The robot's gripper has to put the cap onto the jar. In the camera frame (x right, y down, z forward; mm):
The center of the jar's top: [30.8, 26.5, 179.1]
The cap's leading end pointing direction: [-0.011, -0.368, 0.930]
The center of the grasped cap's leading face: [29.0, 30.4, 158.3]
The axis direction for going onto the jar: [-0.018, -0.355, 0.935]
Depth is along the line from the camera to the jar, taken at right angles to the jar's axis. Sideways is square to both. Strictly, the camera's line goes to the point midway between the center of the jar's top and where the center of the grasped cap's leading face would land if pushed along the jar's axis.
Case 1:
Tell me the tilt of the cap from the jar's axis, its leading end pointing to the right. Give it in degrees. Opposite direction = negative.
0.6
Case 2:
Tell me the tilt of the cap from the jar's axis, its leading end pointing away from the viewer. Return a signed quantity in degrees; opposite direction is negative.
-0.6
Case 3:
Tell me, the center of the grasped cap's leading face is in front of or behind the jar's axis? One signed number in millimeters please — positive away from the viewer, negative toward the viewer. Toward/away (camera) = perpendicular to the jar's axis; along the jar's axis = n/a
-4.2
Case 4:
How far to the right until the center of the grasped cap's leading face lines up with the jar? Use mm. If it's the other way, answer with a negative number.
0.7
